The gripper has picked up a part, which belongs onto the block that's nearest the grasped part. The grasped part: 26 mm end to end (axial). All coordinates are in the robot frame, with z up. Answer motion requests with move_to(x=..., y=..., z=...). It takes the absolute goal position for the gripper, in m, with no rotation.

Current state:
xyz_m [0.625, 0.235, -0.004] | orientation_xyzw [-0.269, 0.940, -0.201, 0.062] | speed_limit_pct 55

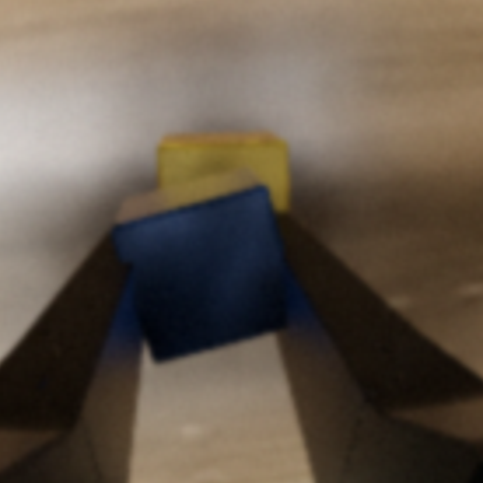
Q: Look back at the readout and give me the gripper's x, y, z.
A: [0.625, 0.235, -0.004]
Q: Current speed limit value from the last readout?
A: 55%
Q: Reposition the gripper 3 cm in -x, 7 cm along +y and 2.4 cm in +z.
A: move_to(x=0.595, y=0.305, z=0.020)
